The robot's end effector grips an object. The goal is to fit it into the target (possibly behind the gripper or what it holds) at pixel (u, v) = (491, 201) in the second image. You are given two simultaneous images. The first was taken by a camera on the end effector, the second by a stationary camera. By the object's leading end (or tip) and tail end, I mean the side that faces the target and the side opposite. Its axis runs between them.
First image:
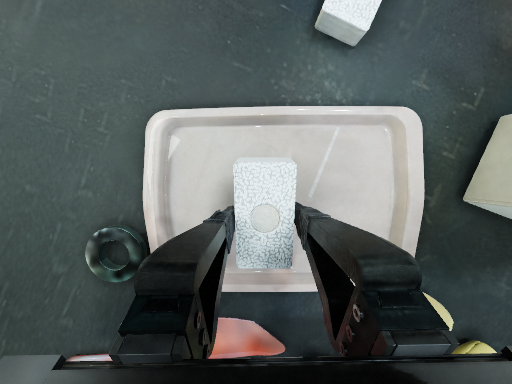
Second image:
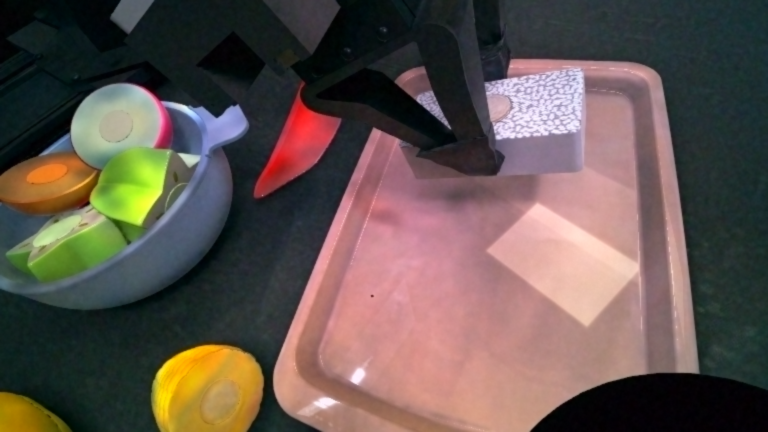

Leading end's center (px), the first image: [263, 207]
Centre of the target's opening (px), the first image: [278, 203]
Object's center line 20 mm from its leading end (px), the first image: [264, 218]
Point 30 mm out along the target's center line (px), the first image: [283, 210]
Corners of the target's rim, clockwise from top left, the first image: [148, 118], [410, 116], [399, 281], [157, 282]
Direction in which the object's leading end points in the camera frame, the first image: [0.01, -0.28, 0.96]
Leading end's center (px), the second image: [496, 146]
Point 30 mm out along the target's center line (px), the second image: [489, 157]
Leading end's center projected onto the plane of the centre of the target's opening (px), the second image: [496, 180]
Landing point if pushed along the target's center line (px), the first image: [262, 202]

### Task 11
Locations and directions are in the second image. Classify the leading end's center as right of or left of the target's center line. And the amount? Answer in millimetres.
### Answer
Right, 2.8 mm

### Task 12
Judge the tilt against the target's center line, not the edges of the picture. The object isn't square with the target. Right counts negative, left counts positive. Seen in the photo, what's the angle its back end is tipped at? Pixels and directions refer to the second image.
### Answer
10°

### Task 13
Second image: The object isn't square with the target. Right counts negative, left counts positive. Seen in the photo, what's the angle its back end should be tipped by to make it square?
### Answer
-10°

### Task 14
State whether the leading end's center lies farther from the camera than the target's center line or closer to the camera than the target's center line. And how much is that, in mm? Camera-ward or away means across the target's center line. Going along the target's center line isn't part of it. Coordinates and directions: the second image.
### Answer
Farther, 12.8 mm

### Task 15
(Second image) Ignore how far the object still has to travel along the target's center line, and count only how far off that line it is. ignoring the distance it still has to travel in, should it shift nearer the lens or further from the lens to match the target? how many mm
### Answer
nearer the lens, 12.8 mm

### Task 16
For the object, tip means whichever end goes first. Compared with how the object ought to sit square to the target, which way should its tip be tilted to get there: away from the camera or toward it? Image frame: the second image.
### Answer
Away from the camera

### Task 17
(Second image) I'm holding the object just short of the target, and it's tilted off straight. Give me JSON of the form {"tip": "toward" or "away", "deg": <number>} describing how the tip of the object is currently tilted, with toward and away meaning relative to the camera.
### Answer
{"tip": "toward", "deg": 2}

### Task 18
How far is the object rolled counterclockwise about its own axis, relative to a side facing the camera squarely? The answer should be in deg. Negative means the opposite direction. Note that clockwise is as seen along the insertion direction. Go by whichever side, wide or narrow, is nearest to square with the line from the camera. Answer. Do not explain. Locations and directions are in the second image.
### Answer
-19

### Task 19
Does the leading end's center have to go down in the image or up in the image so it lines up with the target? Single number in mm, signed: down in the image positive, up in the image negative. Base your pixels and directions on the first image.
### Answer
+0.6
